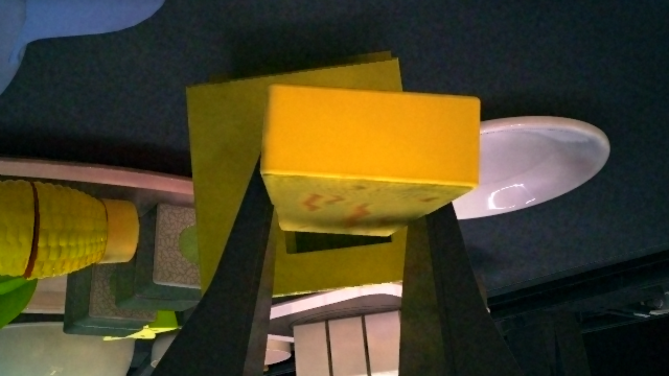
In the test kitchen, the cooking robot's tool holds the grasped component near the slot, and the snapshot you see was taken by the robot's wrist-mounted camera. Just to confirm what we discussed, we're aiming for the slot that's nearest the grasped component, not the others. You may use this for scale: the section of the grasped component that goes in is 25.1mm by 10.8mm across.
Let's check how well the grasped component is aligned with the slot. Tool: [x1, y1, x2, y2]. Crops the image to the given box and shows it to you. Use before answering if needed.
[150, 56, 470, 376]
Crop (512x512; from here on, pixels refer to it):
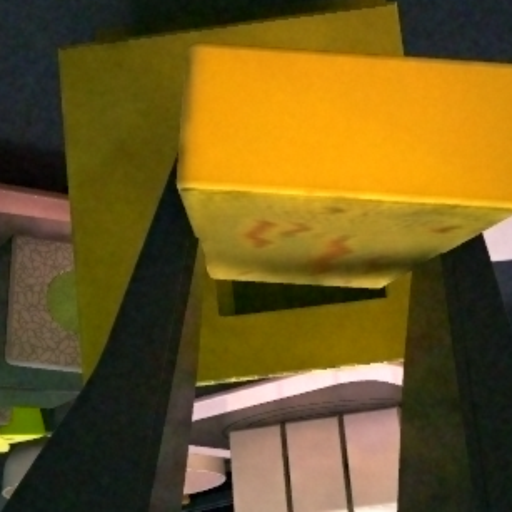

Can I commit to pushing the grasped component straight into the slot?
Not yet. Swing the grasped component's rear end 7° left, pivoting on its leading end. Turn it 10° counterclockwise, as seen from its rear end. Shift the grasped component 1.7 mm down in the image. Then push it straight in.

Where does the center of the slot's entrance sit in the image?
(299, 267)

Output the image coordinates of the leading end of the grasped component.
(297, 246)

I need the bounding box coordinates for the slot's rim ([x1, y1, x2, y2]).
[211, 217, 389, 317]

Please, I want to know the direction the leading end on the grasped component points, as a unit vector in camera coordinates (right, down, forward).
[-0.05, 0.15, 0.99]

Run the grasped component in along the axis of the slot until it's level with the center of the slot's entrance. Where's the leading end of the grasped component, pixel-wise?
(302, 256)

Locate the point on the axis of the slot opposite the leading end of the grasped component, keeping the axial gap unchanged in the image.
(293, 258)
